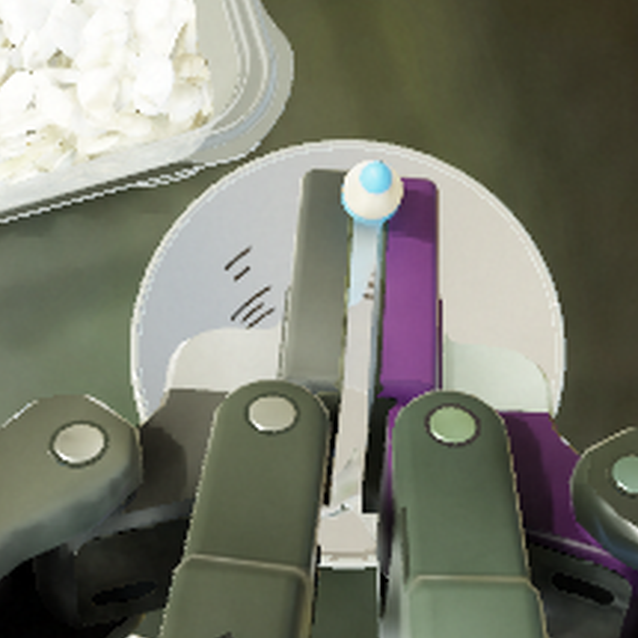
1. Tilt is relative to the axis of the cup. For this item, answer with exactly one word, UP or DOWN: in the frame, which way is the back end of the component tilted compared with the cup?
DOWN
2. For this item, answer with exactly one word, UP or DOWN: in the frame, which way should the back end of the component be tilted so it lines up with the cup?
UP
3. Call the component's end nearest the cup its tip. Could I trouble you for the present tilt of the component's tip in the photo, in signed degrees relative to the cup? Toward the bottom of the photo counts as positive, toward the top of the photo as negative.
-12°
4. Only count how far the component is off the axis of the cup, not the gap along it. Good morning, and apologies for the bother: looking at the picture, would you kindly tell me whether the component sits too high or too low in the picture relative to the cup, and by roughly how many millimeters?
Too high, by 9.7 mm
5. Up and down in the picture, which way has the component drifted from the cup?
Up
